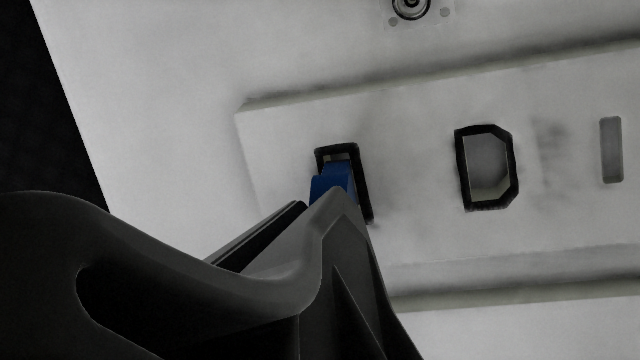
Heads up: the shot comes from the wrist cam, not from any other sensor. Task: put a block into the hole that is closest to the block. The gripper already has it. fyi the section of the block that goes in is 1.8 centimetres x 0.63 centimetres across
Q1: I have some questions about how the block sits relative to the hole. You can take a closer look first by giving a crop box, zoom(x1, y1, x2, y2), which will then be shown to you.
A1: zoom(280, 110, 410, 240)
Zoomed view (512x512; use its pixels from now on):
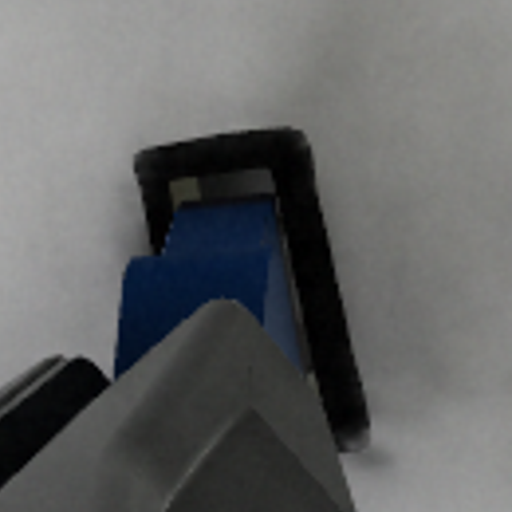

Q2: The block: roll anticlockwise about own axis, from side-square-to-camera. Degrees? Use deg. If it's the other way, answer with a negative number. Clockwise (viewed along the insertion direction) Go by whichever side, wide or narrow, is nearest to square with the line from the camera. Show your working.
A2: Across its leading end, its midline runs from [202, 321] to [296, 314]
Square to the camera, that would run from [203, 305] to [295, 330]
So it's rolled about 23° anticlockwise
So: 23

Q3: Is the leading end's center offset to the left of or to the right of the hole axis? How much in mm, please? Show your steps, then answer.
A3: Leading end at [249, 317], hole at [246, 305]
Gap along the axis ≈ 2.2 mm
Pushed straight in, it lands at [254, 303]
Its miss has a component of 6.5 px to the right
Scale that way ≈ 14.96 px/mm
Offset = 6.5 / 14.96 = 0.4 mm
So: right, 0.4 mm

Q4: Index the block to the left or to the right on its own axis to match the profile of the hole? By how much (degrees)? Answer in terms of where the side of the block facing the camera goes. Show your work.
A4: Across its leading end, its midline runs from [202, 321] to [296, 314]
Matched to the hole, that would run from [203, 323] to [295, 312]
So it's rolled about 3° to the right
So: left, 3°

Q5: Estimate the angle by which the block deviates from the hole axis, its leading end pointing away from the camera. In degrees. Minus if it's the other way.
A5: -3

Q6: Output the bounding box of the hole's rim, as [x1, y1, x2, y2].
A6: [163, 166, 327, 437]

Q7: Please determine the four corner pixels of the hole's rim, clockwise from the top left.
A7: [163, 181], [271, 166], [327, 425], [223, 437]

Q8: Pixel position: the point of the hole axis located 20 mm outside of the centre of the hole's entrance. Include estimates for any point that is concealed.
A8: [197, 446]

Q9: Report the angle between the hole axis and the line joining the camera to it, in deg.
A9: 27°

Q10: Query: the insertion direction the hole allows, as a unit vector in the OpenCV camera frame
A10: [0.18, -0.41, 0.89]

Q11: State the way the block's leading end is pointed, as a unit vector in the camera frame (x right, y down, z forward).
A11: [0.16, -0.47, 0.87]

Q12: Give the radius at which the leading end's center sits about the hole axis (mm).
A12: 0.5 mm
